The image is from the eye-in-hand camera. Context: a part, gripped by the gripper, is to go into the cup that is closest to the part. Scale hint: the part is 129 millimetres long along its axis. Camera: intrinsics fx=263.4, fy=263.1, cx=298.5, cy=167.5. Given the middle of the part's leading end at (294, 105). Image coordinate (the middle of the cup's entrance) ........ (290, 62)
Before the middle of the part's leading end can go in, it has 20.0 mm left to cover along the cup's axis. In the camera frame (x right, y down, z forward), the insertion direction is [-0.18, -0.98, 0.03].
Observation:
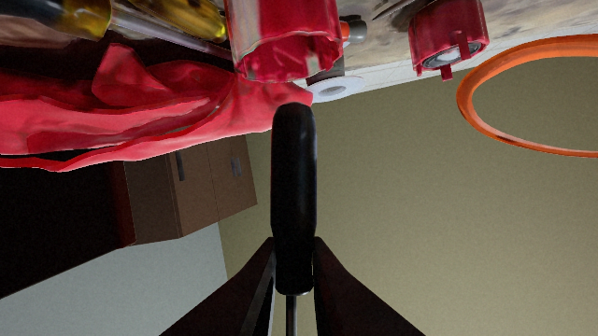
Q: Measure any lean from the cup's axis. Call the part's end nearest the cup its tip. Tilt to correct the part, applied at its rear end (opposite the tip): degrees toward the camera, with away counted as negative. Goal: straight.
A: -6°
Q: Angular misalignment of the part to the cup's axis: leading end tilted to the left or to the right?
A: right
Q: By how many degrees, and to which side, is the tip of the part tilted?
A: 10° to the right
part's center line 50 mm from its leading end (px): (294, 215)
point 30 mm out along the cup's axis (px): (301, 125)
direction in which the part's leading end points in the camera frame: [0.00, -0.99, 0.12]
